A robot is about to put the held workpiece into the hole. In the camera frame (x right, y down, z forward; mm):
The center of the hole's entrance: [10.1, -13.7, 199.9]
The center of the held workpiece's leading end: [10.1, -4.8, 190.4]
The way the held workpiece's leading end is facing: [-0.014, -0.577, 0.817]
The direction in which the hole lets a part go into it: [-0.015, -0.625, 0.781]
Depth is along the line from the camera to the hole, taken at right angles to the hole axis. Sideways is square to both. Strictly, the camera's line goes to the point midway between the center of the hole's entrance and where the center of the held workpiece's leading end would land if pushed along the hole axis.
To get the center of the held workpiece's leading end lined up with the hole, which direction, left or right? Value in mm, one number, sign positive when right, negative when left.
0.3
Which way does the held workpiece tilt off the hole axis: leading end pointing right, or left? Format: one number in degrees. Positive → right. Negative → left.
0
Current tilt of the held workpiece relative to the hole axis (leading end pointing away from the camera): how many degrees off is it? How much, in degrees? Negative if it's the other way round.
3
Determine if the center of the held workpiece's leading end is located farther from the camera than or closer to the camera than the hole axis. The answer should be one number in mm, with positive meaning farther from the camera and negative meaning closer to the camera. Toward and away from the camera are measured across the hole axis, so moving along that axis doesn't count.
0.9
